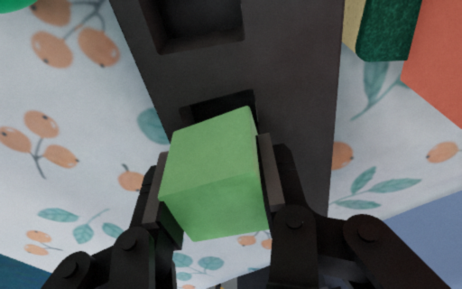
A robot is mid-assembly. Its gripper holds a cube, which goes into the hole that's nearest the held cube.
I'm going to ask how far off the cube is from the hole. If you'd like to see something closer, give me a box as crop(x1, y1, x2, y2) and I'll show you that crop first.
crop(120, 60, 310, 250)
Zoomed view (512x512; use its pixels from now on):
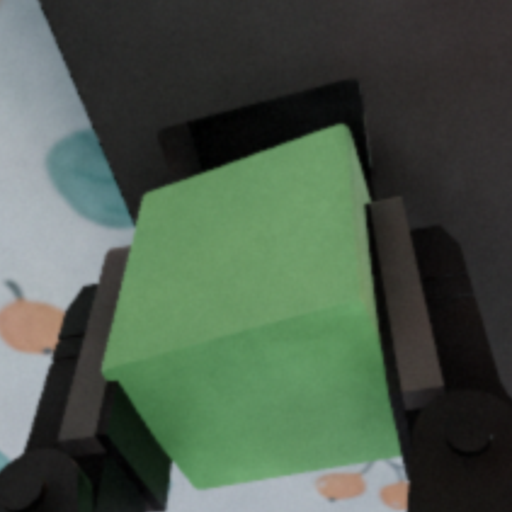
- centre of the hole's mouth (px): (274, 184)
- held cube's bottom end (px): (272, 230)
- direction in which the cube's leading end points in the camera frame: [-0.02, -0.66, 0.75]
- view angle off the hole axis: 35°
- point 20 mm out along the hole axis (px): (272, 250)
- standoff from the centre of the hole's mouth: 12.4 mm
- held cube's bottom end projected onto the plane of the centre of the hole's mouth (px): (273, 191)
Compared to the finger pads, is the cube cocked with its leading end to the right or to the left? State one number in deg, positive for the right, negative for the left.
0
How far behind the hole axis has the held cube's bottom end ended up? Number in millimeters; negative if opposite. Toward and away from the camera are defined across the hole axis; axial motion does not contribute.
+1.8
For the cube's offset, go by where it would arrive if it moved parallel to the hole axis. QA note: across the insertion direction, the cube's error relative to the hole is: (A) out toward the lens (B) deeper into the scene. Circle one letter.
B
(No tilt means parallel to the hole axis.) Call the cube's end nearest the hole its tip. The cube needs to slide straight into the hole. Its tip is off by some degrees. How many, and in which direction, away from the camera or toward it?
2 degrees, toward the camera.
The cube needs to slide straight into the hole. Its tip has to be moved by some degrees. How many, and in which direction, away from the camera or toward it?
2 degrees, away from the camera.
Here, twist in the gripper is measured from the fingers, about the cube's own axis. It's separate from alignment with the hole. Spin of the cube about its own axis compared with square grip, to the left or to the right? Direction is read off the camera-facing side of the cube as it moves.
left
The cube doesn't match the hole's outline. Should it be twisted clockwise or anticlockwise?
clockwise
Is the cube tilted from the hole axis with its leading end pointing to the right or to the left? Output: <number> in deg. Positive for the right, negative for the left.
-1
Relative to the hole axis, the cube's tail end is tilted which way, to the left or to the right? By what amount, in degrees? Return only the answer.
right, 1°
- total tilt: 3°
